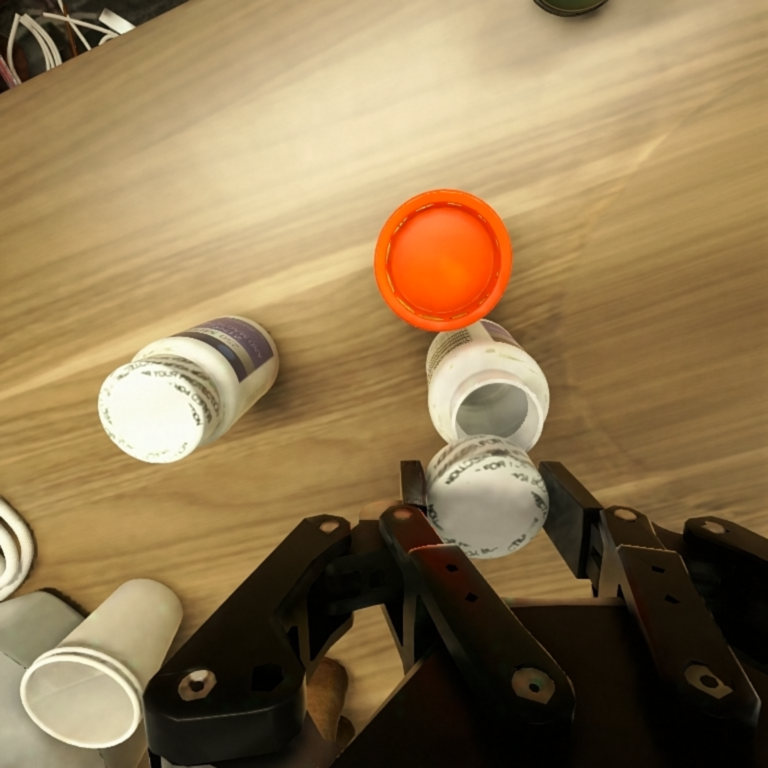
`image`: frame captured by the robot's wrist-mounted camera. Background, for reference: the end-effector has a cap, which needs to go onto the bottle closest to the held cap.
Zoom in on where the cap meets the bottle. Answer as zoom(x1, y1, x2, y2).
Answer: zoom(370, 310, 650, 590)
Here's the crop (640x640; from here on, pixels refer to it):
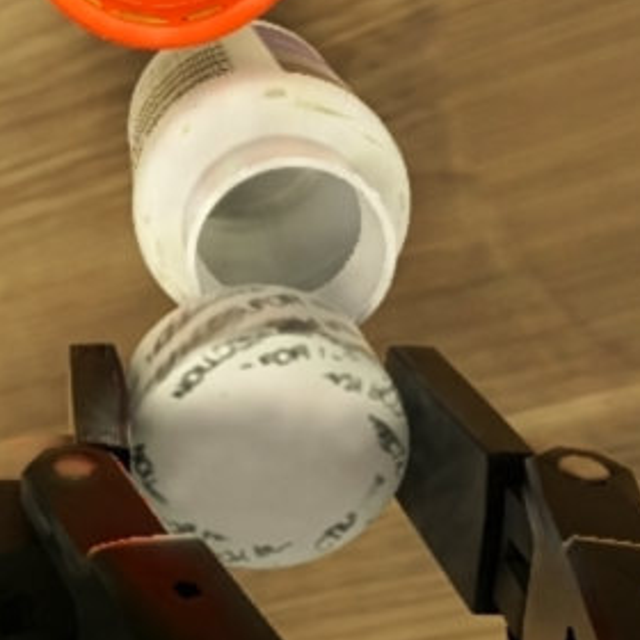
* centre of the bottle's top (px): (290, 257)
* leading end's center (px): (247, 392)
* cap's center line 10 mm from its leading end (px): (260, 430)
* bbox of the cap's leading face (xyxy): [122, 280, 373, 496]
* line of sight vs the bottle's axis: 24°
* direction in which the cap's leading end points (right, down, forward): [0.00, -0.35, 0.94]
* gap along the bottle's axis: 2.8 mm
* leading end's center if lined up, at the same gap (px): (293, 264)
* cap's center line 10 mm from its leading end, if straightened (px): (256, 427)
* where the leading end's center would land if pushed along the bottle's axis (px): (245, 384)

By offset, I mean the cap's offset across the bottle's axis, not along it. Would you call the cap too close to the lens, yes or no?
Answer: No

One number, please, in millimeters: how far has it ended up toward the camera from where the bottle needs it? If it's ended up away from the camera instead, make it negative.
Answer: -18.2 mm

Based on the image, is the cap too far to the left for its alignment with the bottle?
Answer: Yes

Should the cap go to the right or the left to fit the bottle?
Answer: It should go to the right.

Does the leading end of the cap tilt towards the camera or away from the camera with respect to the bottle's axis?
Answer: towards

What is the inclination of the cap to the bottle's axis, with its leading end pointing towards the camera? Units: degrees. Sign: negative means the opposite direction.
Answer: 4
